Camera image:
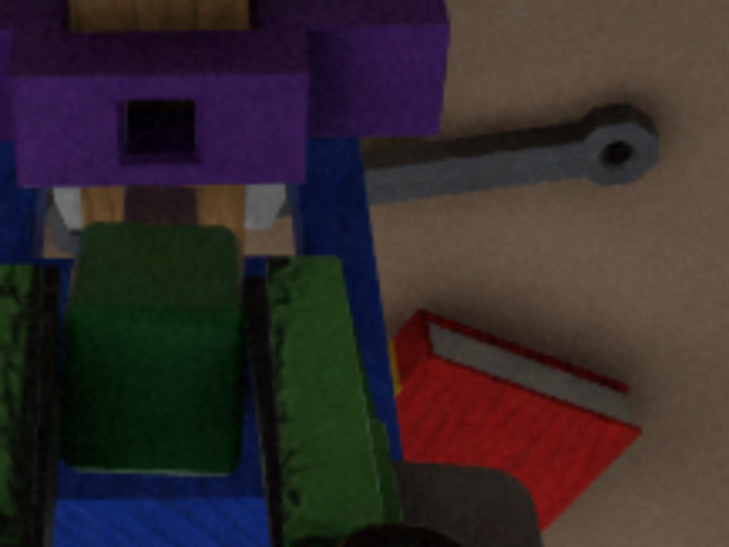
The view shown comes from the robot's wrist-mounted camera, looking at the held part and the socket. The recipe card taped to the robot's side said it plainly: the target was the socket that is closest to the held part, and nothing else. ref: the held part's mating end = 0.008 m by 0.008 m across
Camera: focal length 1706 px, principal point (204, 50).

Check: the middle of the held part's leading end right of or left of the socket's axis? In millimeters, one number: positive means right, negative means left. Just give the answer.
0
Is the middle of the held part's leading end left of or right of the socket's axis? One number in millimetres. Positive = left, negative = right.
0
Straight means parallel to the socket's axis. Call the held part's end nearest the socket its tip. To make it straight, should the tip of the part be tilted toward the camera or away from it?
The tip should be tilted 24° toward the camera.
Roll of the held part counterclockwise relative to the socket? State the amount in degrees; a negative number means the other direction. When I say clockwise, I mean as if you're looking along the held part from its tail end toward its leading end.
-3
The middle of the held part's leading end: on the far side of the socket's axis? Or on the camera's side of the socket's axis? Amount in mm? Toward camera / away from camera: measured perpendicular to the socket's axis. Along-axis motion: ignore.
0 mm
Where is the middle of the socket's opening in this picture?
(160, 131)
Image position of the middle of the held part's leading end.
(160, 205)
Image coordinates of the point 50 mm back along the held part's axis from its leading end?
(153, 387)
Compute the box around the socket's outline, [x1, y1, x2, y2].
[120, 101, 198, 161]
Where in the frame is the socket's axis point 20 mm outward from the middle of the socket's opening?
(159, 245)
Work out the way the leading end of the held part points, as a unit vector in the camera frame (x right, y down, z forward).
[-0.01, -0.23, 0.97]
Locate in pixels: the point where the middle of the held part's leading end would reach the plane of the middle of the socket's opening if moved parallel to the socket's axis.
(160, 133)
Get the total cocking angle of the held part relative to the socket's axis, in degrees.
24°
